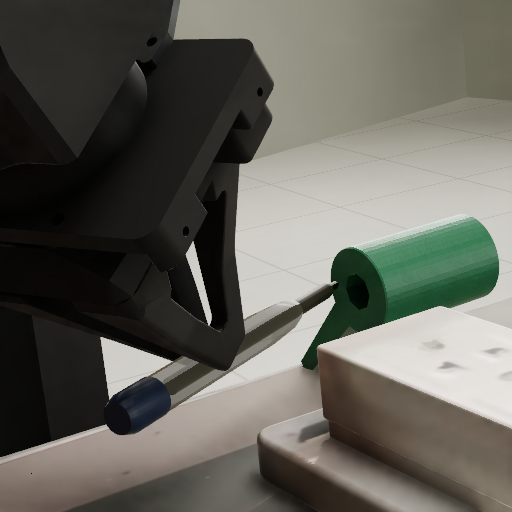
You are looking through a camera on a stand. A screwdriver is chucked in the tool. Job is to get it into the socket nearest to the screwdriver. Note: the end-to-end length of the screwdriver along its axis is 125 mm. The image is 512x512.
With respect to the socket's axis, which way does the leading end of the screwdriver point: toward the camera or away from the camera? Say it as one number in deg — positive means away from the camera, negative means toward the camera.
21

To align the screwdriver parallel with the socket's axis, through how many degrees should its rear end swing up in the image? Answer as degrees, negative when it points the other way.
8

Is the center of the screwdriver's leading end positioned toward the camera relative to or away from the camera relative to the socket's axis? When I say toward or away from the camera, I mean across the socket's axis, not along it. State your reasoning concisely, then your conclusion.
Leading end at (339, 282), socket at (357, 291)
Gap along the axis ≈ 0.4 mm
Pushed straight in, it lands at (340, 282)
Its miss has a component of 13.7 px away from the camera
Scale that way ≈ 1.61 px/mm
Offset = 13.7 / 1.61 = 8.5 mm
Answer: Away

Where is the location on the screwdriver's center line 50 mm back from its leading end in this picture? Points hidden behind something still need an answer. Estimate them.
(261, 329)

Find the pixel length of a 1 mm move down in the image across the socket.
2.9

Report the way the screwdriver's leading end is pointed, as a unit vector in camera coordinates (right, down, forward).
[0.55, -0.29, 0.78]

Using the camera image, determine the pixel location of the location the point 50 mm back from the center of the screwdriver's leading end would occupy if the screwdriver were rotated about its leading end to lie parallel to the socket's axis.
(220, 319)

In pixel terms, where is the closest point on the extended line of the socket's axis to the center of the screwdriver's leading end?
(356, 292)
